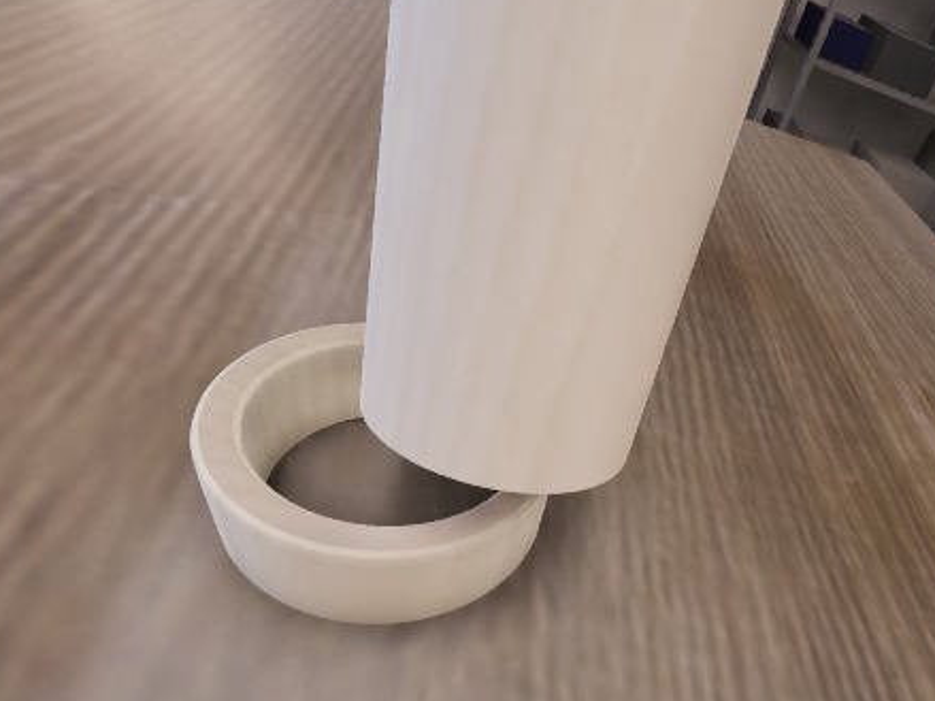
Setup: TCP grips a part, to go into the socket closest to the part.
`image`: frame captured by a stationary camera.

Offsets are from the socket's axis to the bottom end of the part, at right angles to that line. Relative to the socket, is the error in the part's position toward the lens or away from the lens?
Toward the lens
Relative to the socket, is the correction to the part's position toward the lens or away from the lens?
Away from the lens
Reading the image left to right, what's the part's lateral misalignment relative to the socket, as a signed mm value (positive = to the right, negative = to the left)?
+12.4 mm
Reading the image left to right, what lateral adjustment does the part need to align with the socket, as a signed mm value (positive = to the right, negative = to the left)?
-12.4 mm
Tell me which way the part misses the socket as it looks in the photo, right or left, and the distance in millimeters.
Right, 12.4 millimeters
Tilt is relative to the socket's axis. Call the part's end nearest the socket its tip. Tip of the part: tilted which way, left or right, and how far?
4° to the left
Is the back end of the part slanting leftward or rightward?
It slants rightward.
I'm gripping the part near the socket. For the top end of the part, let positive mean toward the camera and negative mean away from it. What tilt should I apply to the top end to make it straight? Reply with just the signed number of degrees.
15
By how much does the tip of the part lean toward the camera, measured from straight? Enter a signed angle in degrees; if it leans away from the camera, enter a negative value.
15°
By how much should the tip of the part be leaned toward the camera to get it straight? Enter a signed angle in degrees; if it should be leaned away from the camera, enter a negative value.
-15°
